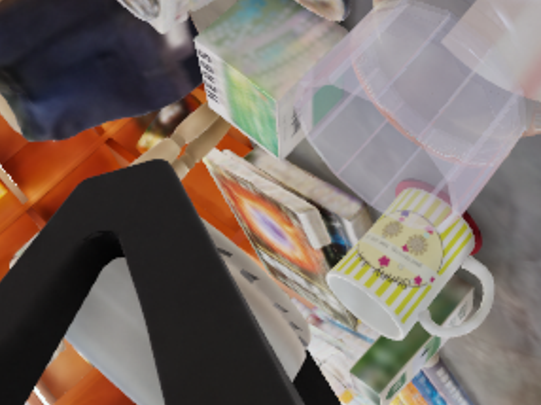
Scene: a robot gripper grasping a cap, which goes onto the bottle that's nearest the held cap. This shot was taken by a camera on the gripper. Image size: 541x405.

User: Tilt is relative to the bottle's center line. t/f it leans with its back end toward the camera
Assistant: true
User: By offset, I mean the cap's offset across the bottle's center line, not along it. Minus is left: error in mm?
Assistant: -6 mm
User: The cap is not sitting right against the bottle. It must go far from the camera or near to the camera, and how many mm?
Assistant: Near to the camera, by 2 mm.
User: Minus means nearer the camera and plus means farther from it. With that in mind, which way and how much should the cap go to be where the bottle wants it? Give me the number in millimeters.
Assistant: -2 mm
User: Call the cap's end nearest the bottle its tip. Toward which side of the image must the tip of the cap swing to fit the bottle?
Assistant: Right
